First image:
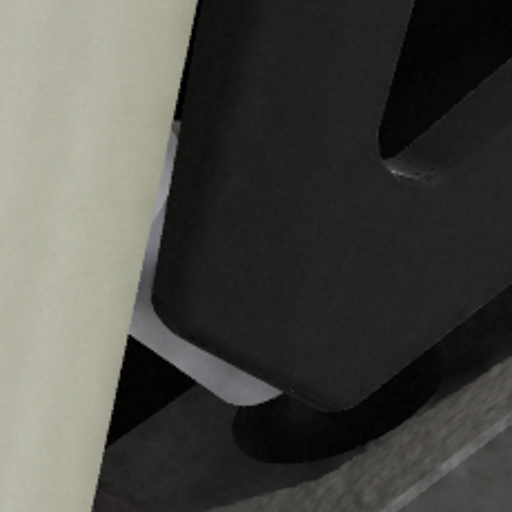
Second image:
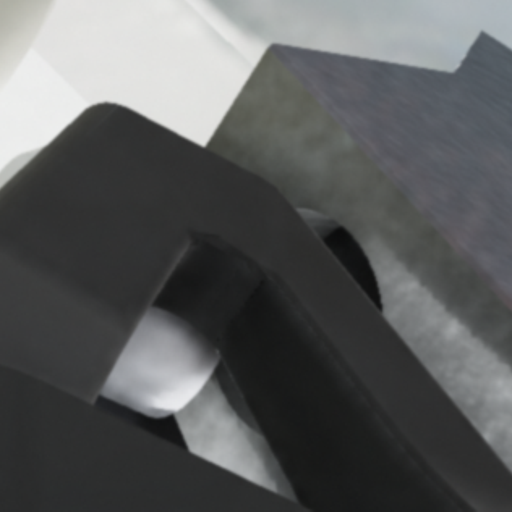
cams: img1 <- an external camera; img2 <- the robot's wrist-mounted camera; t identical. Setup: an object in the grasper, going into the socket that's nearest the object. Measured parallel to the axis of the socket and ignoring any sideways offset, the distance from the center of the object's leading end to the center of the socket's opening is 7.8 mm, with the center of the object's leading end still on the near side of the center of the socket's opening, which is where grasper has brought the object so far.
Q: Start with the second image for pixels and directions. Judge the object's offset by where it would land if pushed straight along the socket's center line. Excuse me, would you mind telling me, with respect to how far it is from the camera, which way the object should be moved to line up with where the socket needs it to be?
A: Nearer the camera
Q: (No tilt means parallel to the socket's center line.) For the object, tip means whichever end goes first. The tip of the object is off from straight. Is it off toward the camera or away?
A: toward
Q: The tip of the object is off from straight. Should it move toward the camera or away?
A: away
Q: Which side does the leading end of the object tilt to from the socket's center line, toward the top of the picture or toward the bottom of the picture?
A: down
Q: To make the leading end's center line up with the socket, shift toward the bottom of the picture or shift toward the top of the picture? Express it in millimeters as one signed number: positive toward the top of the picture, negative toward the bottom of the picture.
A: -0.4
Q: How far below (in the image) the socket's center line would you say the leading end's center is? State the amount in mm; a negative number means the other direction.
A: -0.4
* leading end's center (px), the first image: [283, 314]
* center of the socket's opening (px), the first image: [339, 393]
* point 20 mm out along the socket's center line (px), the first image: [221, 137]
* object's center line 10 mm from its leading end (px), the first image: [169, 235]
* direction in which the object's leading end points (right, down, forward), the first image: [0.62, 0.47, 0.63]
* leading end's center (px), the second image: [188, 316]
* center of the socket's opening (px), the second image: [292, 325]
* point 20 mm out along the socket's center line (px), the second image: [69, 319]
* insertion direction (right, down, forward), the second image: [0.73, 0.16, 0.67]
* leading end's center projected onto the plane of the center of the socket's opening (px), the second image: [269, 318]
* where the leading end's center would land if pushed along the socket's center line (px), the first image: [328, 411]
